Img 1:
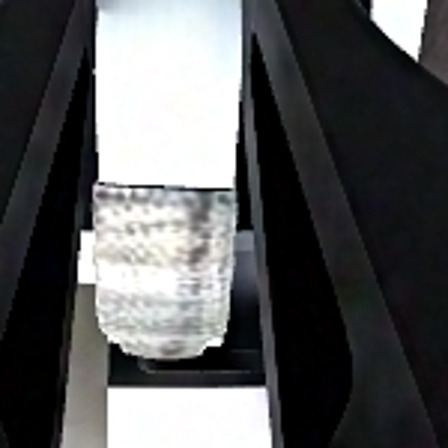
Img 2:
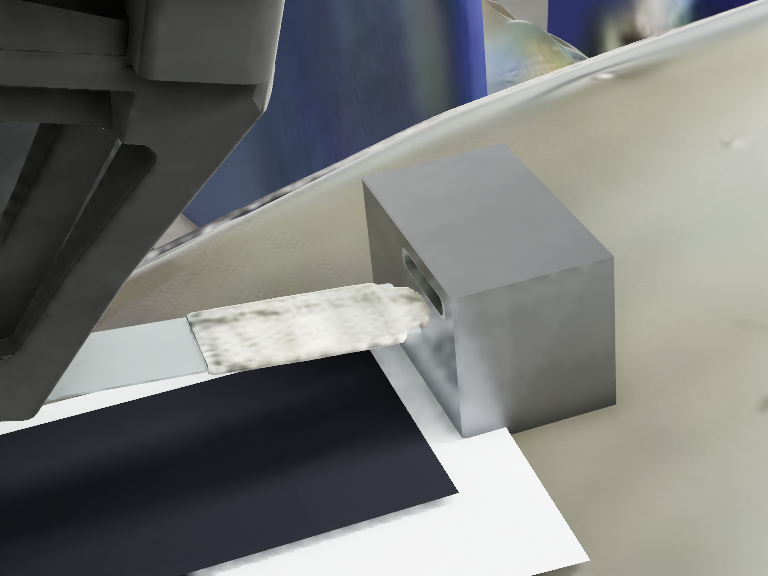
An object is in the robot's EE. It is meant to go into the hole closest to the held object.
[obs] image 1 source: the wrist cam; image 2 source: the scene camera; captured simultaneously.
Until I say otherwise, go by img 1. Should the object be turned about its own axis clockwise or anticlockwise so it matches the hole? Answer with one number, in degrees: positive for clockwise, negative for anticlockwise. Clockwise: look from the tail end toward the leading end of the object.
-3

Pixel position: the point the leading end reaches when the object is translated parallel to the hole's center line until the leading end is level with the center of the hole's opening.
[162, 363]

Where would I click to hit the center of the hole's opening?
[215, 361]

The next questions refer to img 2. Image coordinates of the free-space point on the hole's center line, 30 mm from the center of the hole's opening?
[274, 321]

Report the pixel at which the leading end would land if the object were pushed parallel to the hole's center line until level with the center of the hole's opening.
[437, 302]

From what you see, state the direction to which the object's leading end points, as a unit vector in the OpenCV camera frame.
[0.94, -0.16, 0.29]

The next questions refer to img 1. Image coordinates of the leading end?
[162, 354]

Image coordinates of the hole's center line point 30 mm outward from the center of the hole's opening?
[223, 240]

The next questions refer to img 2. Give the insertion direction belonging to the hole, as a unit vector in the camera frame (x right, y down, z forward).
[0.94, -0.24, 0.23]

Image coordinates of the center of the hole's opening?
[422, 282]

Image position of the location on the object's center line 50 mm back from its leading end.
[163, 350]

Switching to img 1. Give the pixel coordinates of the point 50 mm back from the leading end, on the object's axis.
[165, 153]

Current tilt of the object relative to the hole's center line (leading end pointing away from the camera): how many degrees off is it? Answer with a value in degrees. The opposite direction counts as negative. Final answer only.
+6

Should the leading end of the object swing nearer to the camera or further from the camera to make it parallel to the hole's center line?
Nearer

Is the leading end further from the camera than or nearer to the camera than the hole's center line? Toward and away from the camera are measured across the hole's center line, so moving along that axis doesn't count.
Nearer

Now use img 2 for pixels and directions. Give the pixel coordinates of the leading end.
[424, 305]

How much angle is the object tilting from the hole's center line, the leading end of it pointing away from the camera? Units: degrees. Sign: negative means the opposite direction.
+4

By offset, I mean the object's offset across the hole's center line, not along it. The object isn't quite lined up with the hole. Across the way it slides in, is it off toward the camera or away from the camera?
toward

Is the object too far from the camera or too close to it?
Too close to the camera, by 7.0 mm.
